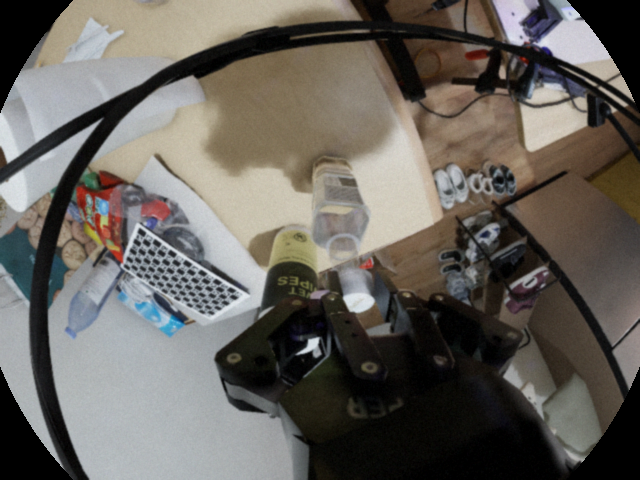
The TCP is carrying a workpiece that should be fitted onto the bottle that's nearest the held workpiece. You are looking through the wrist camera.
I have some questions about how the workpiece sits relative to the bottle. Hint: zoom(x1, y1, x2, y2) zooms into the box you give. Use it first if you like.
zoom(270, 220, 380, 330)
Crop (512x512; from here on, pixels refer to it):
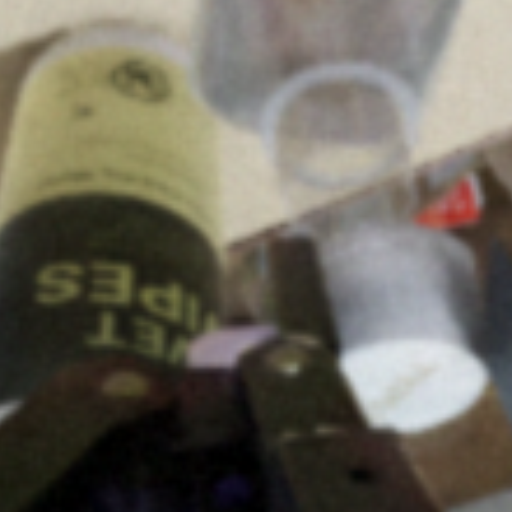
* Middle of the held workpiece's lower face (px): (379, 281)
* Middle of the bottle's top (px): (350, 196)
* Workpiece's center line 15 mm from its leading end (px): (390, 357)
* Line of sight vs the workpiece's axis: 54°
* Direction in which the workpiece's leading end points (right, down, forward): [-0.04, -0.69, 0.72]
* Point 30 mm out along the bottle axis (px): (365, 316)
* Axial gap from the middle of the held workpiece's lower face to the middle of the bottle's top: 25.7 mm
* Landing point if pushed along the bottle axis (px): (364, 181)
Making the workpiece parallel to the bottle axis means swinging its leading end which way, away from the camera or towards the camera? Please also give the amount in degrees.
7° away
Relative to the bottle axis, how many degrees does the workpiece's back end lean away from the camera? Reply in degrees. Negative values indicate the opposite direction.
7
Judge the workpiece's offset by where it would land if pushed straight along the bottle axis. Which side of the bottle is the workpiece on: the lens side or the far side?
the lens side
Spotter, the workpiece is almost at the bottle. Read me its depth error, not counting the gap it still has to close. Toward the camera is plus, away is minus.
+3.4 mm
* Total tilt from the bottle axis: 7°
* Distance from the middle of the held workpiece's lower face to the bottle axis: 4.6 mm
